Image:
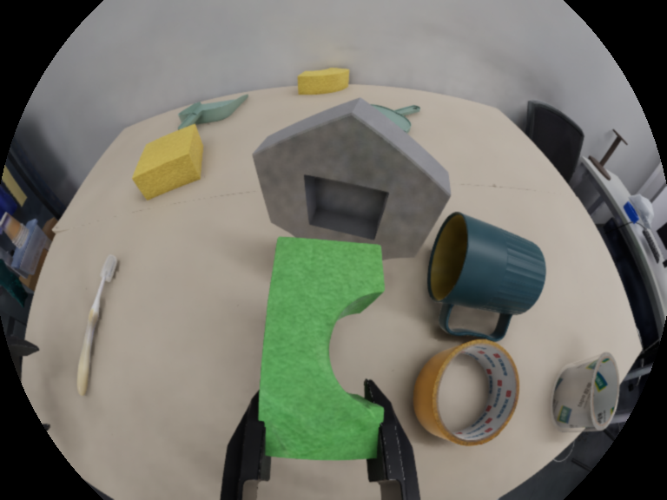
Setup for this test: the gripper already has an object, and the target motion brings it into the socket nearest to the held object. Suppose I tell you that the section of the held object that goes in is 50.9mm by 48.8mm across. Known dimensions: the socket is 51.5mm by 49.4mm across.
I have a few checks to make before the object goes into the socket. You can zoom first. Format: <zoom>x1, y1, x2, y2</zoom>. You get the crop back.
<zoom>170, 90, 560, 480</zoom>
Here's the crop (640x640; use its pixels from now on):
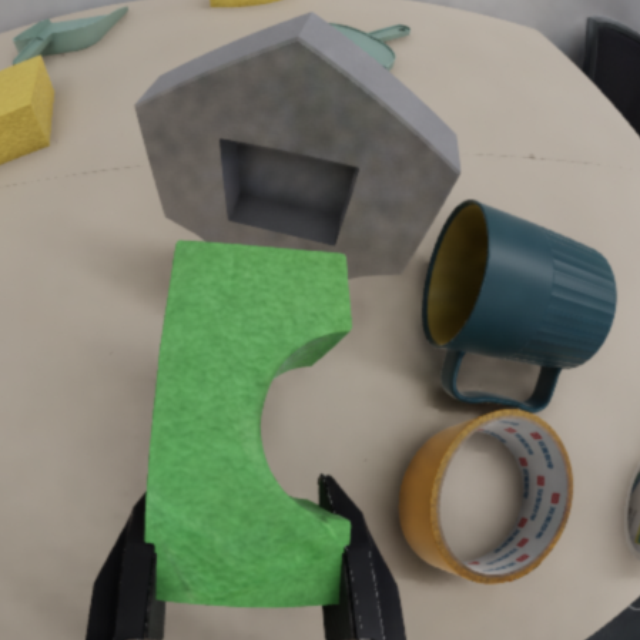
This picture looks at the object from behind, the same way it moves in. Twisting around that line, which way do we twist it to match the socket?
Counterclockwise.
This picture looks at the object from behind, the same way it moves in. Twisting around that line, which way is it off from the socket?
Clockwise.
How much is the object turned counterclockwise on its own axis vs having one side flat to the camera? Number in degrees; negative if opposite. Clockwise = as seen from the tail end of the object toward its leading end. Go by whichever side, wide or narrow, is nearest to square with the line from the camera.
-3.3
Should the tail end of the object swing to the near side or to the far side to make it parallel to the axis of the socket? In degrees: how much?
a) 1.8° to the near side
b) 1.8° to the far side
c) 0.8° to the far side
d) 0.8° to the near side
a
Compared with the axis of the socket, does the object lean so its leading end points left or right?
Left
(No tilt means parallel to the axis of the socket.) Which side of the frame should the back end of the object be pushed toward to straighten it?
Left
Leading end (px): [255, 280]
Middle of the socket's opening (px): [284, 197]
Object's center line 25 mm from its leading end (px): [252, 350]
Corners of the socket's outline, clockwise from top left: [219, 138], [359, 168], [336, 246], [226, 220]
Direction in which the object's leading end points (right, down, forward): [0.04, -0.88, 0.46]
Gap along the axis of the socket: 3.9 cm
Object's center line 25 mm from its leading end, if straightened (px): [234, 346]
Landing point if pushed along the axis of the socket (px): [283, 197]
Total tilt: 13.8°
